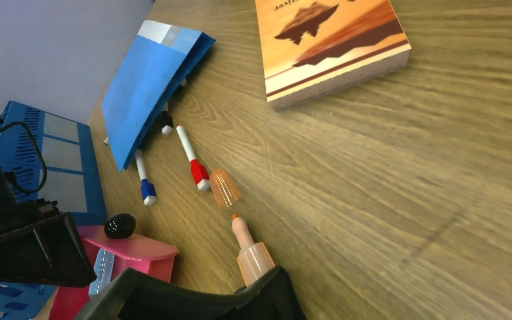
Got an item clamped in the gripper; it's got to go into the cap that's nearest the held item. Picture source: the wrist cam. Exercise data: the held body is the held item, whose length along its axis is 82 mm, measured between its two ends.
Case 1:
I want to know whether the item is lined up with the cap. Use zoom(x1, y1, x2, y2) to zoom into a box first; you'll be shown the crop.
zoom(180, 180, 280, 280)
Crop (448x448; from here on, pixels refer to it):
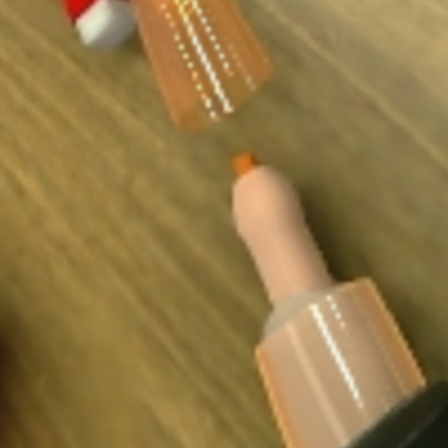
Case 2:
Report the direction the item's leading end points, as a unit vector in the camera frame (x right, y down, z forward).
[-0.45, -0.71, 0.54]
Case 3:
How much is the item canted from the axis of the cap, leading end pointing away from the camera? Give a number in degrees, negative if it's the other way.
+2
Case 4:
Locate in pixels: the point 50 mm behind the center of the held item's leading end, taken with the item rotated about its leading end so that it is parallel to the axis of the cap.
(362, 406)
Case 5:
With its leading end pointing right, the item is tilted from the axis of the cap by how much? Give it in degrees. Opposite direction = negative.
+2
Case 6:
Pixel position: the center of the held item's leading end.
(241, 153)
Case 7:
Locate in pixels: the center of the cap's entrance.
(224, 99)
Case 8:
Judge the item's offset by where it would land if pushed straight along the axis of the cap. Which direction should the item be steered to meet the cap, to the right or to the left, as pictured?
It should be steered to the right.
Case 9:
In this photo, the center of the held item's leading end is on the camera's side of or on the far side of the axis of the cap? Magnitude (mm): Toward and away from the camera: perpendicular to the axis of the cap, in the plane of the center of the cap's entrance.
Can't tell exactly from this view: probably between 11 mm to the camera's side and 0 mm. I'd look again from closer, or from another side.
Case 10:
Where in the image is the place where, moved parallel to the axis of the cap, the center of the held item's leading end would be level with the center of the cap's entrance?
(215, 98)
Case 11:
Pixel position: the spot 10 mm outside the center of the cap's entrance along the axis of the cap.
(243, 139)
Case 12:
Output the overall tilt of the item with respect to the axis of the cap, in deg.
3 degrees
